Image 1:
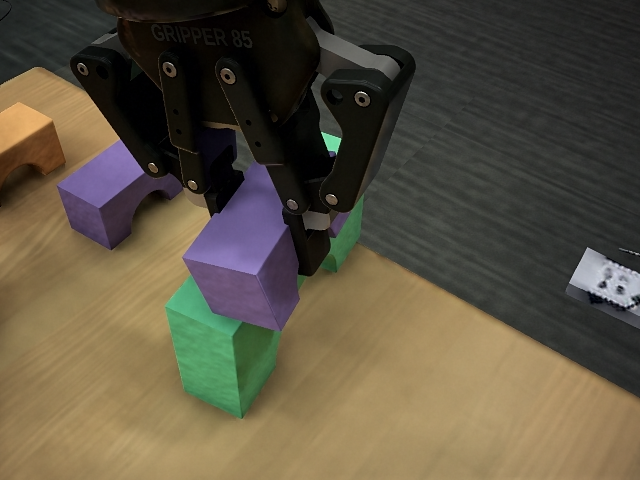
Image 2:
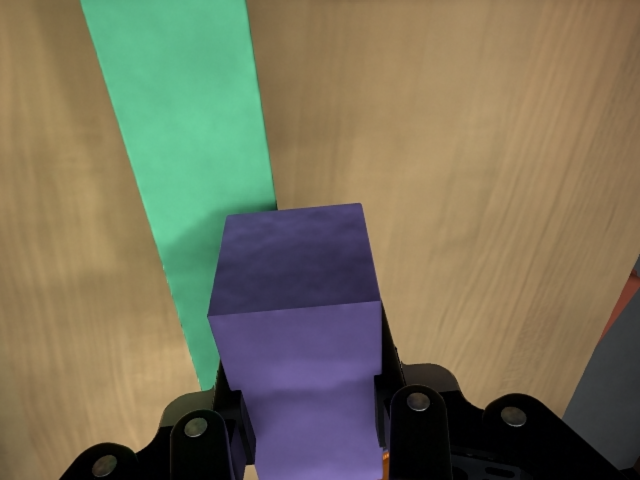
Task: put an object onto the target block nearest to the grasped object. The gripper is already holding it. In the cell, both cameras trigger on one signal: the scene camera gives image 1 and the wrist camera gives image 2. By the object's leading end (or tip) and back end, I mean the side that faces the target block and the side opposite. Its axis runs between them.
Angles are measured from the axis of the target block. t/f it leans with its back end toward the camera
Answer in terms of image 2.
false
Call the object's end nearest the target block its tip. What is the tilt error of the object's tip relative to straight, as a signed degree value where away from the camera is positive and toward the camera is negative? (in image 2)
-4°
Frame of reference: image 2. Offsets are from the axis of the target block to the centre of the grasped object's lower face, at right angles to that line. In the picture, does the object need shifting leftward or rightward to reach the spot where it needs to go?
It needs shifting leftward.
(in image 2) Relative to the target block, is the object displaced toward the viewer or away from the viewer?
Away from the viewer
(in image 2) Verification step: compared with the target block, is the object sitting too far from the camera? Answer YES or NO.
YES
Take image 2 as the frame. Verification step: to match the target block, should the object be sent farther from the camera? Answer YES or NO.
NO
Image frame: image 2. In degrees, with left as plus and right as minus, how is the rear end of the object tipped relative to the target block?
+14°
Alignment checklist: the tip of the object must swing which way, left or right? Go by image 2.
left
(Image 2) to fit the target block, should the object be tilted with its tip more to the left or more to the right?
left
